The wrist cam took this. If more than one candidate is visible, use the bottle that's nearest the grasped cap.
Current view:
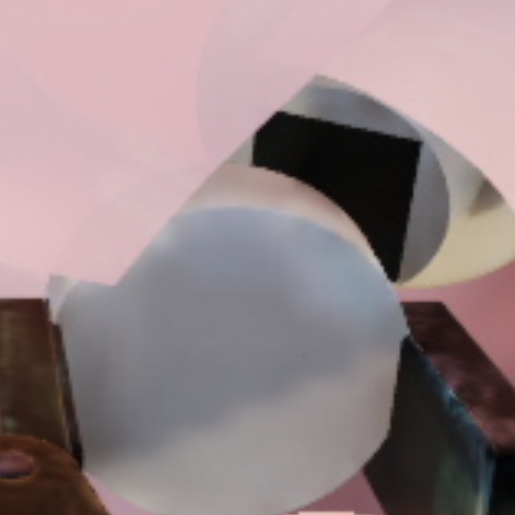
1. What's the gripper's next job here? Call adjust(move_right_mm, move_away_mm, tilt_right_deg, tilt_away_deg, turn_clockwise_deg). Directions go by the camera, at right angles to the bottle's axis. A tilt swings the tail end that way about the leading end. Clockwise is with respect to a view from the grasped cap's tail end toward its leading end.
adjust(3.1, -2.4, -21, 19, 0)
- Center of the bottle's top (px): [327, 195]
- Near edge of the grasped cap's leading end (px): [285, 175]
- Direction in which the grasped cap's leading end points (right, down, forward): [0.08, -0.39, 0.92]
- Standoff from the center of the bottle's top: 32.6 mm
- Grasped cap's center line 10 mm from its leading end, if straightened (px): [179, 368]
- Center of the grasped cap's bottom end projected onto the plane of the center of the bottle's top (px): [298, 195]
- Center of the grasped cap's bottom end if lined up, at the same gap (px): [243, 323]
